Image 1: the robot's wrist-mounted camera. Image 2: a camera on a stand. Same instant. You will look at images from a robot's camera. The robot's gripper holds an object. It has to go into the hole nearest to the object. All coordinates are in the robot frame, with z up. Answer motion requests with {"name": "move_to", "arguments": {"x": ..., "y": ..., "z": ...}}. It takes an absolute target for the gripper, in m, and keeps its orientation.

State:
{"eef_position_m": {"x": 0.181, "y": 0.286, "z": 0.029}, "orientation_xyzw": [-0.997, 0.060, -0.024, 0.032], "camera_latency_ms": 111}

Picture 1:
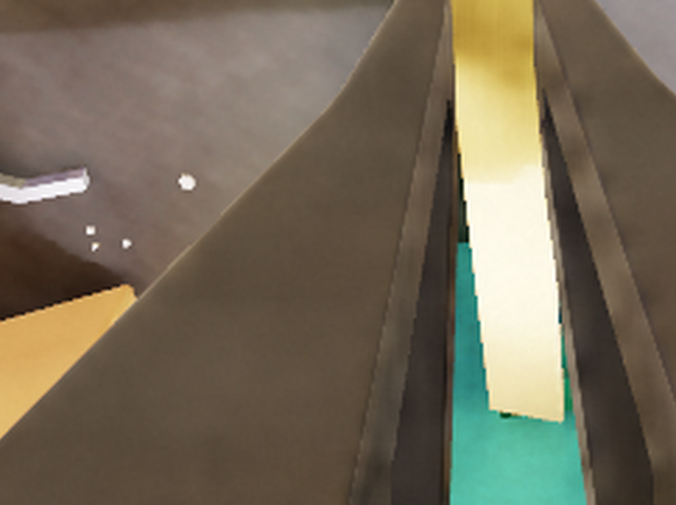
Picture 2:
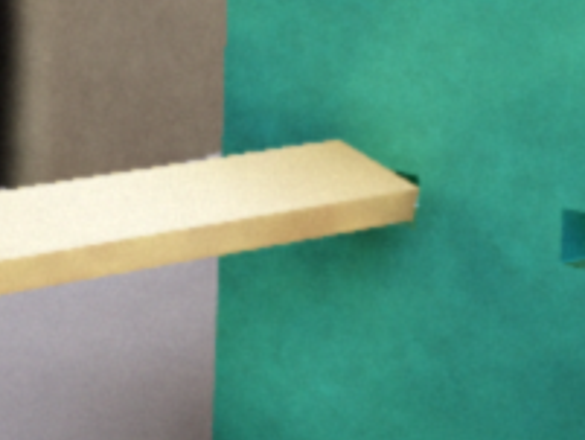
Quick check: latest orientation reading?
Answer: [-0.997, 0.060, -0.024, 0.032]
